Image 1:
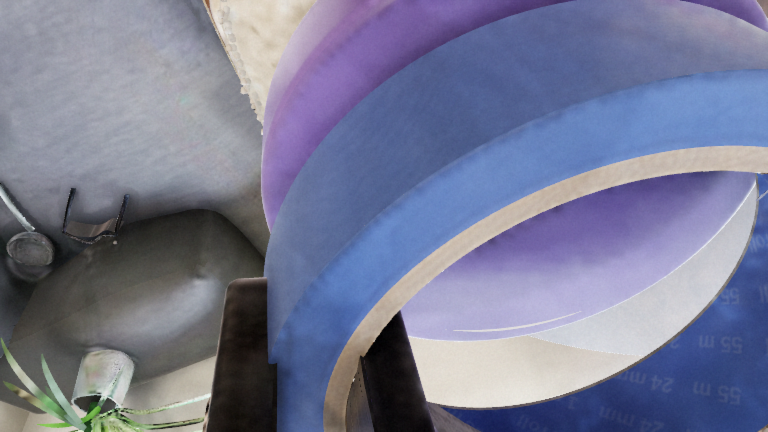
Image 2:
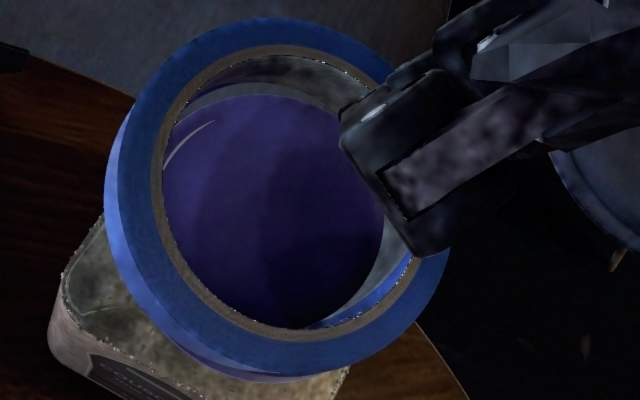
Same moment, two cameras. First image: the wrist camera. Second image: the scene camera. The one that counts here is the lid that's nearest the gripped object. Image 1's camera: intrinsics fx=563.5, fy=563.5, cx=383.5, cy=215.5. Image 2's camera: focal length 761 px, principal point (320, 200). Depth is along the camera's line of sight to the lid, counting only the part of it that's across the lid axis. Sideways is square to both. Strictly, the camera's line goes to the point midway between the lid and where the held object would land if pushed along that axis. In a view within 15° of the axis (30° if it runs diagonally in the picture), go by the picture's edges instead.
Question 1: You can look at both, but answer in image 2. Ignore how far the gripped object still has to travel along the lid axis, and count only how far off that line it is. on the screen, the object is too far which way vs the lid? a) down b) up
b

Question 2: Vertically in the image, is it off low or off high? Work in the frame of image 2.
High

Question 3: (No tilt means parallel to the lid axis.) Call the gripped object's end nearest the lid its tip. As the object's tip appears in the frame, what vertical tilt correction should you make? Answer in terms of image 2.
Tip tilted down

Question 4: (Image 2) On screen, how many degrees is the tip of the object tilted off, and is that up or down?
7°, up

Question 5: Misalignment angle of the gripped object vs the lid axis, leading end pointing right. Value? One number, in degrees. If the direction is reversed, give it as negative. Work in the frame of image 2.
-3

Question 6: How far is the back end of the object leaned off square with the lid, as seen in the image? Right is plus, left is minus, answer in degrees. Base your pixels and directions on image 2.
3°
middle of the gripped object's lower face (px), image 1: (545, 279)
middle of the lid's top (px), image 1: (517, 203)
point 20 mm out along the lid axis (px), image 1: (549, 289)
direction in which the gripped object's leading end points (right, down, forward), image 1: [-0.15, -0.60, 0.78]
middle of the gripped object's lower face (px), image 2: (271, 203)
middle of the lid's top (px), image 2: (284, 226)
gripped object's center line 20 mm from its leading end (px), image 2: (296, 191)
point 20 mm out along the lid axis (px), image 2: (305, 207)
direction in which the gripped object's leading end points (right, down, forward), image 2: [-0.40, 0.18, 0.90]
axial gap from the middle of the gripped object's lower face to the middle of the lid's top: 12 mm
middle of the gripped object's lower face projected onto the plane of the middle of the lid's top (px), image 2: (260, 215)
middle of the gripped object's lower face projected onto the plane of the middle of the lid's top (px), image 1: (527, 230)

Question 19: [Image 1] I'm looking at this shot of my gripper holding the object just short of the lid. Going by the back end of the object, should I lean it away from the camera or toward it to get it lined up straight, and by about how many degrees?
Away from the camera, 5°

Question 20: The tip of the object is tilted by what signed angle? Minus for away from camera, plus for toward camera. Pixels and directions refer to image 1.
-5°
